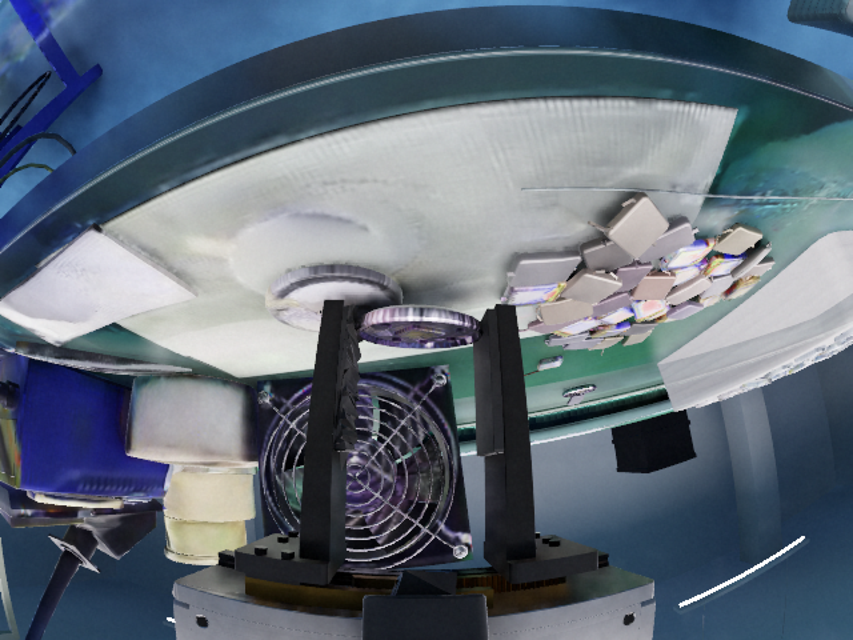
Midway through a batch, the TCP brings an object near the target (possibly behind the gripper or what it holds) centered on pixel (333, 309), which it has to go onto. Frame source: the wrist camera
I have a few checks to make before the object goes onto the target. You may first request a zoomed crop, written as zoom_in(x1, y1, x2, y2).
zoom_in(240, 60, 700, 520)
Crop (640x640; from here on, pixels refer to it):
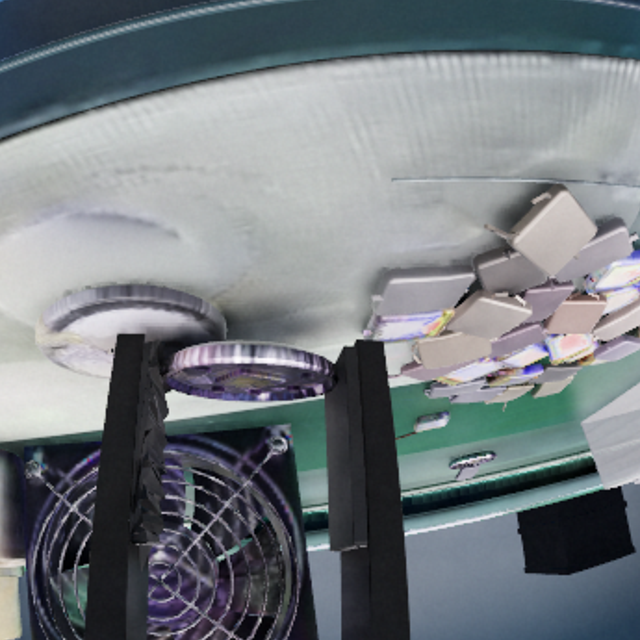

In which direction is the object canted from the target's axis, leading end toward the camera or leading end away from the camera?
Toward

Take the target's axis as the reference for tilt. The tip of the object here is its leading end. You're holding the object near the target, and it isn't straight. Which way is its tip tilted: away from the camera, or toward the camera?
toward

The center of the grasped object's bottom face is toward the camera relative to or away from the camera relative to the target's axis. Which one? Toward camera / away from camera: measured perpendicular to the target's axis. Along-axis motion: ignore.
Toward

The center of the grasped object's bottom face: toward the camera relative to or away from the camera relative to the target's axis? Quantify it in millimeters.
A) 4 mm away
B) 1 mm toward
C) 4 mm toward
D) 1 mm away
C

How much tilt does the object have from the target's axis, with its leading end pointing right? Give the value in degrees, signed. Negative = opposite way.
7
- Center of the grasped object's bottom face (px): (249, 360)
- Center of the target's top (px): (130, 347)
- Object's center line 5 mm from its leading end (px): (249, 379)
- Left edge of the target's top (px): (38, 353)
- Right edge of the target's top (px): (226, 340)
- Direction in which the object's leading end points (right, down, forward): [0.02, -0.96, 0.26]
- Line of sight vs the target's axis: 65 deg
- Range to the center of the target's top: 13.5 cm
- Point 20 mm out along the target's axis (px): (132, 421)
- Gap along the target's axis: 8 mm
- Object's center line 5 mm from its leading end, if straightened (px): (251, 378)
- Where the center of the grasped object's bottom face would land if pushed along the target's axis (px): (246, 332)
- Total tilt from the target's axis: 10 deg
